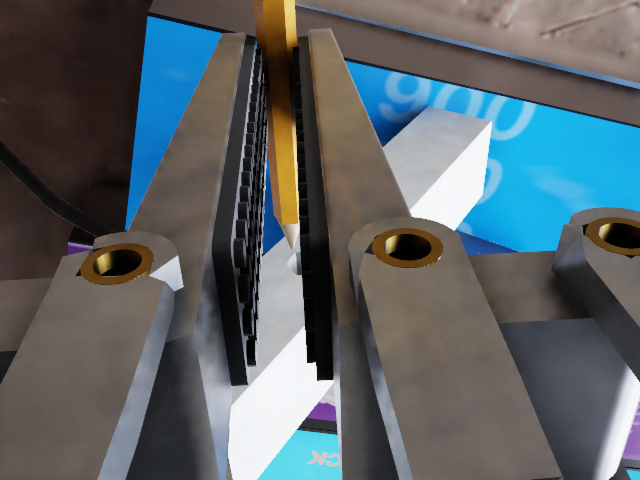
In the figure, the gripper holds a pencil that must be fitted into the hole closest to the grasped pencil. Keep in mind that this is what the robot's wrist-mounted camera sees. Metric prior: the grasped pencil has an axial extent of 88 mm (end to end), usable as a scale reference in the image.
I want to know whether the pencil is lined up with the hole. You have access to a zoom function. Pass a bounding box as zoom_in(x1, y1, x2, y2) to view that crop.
zoom_in(230, 140, 380, 290)
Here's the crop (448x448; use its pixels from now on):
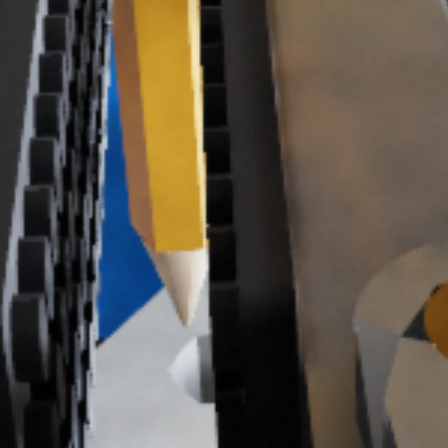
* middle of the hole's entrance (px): (229, 367)
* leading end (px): (186, 324)
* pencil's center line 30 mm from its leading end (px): (165, 46)
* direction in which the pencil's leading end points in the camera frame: [0.02, 0.69, 0.72]
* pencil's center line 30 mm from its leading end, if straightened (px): (161, 11)
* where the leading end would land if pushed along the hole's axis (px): (187, 344)

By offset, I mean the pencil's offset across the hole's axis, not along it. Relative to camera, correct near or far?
Near

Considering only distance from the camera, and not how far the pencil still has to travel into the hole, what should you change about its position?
Move it closer to the camera

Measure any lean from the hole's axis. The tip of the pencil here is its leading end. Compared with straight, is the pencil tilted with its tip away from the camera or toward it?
It's tilted with its tip away from the camera.

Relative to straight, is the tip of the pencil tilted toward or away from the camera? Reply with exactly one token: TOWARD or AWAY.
AWAY

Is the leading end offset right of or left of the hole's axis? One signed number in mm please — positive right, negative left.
-3.4
